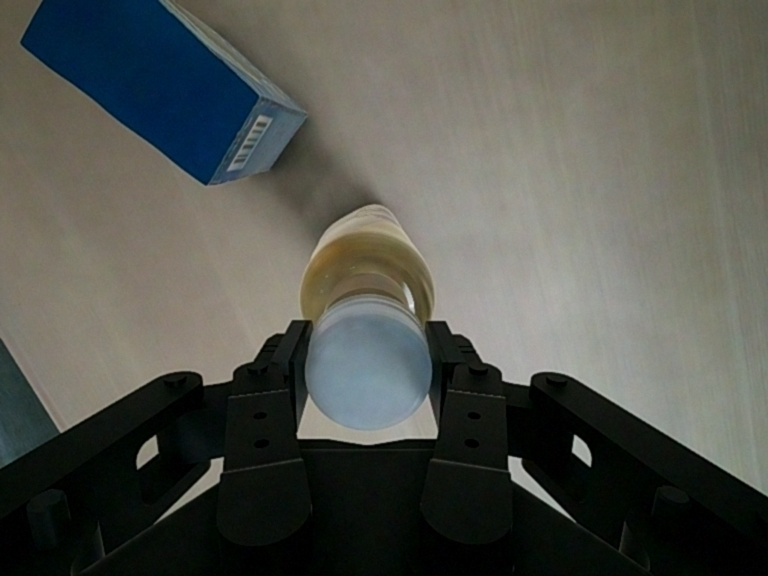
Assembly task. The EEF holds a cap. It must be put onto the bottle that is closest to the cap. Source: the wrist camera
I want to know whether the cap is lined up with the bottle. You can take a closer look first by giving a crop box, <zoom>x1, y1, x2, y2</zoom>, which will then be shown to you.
<zoom>240, 260, 430, 450</zoom>
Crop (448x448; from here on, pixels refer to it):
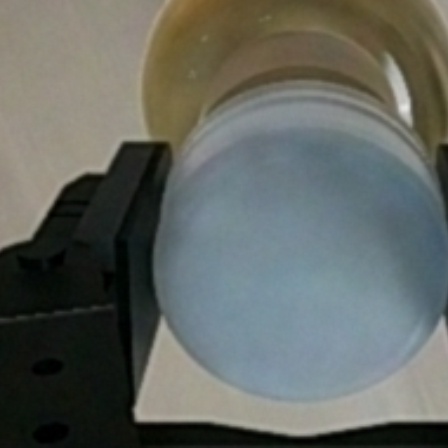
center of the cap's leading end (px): (303, 211)
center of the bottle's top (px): (301, 174)
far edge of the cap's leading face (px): (303, 334)
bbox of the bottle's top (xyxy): [187, 66, 413, 277]
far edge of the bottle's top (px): (301, 278)
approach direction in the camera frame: [-0.04, -0.26, 0.96]
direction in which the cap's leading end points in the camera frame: [-0.04, -0.29, 0.96]
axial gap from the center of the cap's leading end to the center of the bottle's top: 9 mm
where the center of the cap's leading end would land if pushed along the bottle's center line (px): (303, 188)
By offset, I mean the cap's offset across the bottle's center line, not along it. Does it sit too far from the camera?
Yes.
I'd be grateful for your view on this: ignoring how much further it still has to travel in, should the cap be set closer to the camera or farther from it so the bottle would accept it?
closer
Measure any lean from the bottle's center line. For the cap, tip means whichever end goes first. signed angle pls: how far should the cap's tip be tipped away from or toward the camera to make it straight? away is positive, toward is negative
+2°
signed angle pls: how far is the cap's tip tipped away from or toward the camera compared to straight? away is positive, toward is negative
-2°
